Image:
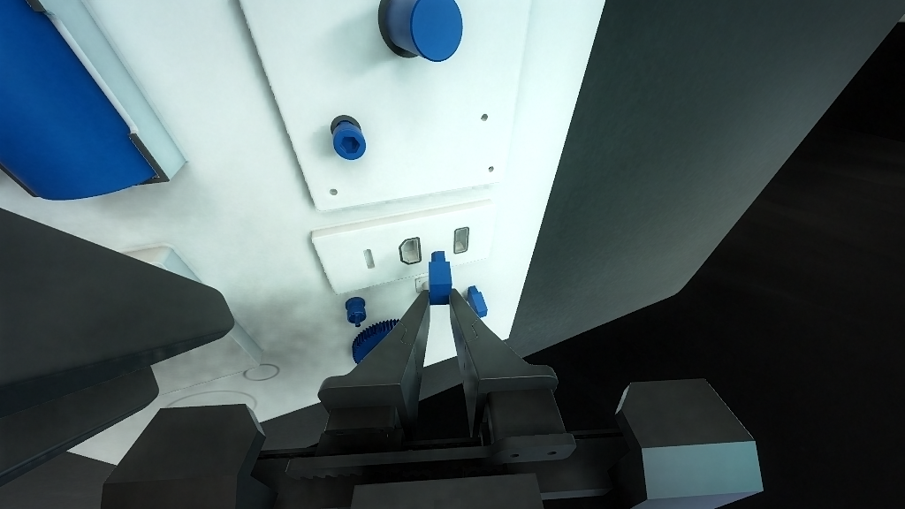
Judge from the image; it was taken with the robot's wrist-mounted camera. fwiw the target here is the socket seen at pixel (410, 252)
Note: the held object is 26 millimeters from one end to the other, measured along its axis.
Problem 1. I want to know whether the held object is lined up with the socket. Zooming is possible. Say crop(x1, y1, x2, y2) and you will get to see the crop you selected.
crop(370, 200, 500, 330)
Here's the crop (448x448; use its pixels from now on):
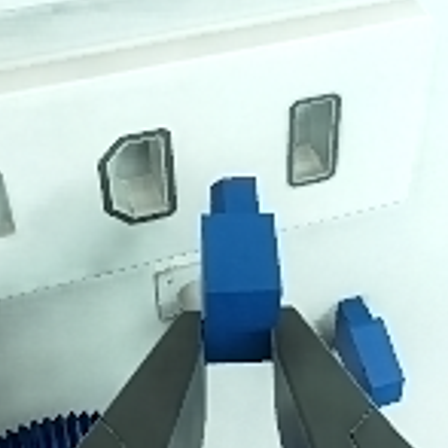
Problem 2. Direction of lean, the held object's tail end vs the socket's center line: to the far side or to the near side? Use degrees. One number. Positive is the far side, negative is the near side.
+3
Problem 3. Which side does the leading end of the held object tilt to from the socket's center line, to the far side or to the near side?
near side
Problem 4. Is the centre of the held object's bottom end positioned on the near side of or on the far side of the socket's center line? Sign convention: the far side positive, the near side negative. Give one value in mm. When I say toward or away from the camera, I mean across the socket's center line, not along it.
-2
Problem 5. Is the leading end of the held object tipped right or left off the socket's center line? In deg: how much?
right, 15 degrees
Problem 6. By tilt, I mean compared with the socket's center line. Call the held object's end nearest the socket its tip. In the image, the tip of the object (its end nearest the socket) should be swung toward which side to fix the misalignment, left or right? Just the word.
left
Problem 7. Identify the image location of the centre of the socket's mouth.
(138, 180)
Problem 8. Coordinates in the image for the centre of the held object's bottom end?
(231, 208)
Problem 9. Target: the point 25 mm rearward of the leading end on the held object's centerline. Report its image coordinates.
(240, 323)
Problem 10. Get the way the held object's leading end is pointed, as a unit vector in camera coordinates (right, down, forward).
[-0.10, -0.74, 0.66]
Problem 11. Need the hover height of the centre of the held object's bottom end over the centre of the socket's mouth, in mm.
19 mm
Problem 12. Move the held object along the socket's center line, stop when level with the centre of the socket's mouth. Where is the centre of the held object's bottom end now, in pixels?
(202, 145)
